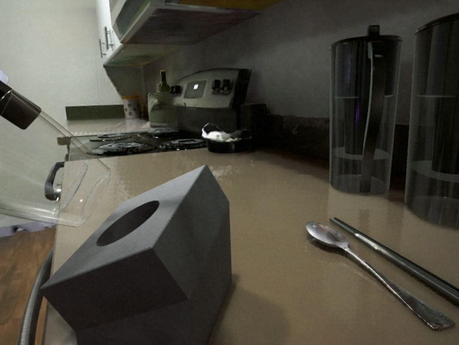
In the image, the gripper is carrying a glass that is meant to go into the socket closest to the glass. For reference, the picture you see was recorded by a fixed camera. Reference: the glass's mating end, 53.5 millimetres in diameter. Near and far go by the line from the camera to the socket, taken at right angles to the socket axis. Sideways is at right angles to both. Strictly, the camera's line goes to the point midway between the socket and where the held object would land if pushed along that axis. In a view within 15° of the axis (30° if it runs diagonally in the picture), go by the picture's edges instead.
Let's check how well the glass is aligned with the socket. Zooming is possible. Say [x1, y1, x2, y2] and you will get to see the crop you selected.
[0, 100, 240, 340]
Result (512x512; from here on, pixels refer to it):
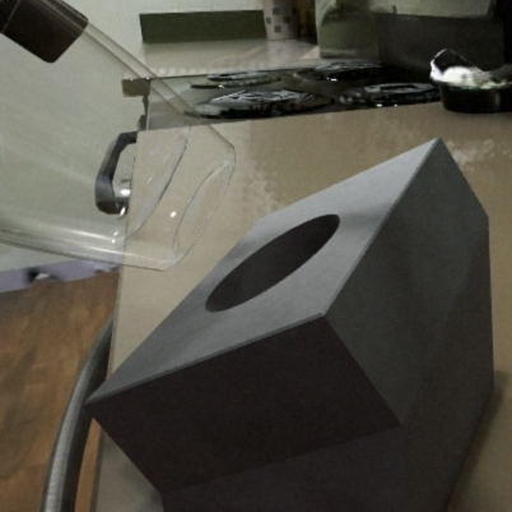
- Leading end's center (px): [201, 208]
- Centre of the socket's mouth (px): [273, 260]
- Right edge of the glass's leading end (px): [238, 149]
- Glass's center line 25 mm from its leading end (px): [128, 173]
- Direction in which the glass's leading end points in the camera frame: [0.73, 0.48, 0.49]
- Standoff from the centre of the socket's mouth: 29.5 mm
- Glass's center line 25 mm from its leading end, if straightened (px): [155, 146]
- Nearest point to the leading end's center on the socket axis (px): [224, 192]
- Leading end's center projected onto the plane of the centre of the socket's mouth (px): [252, 278]
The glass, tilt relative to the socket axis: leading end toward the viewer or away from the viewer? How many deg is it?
7° away
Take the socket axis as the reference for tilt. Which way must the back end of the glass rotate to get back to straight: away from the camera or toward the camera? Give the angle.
Away from the camera, 7°
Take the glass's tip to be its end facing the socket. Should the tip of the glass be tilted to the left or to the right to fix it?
The tip should be tilted to the left.
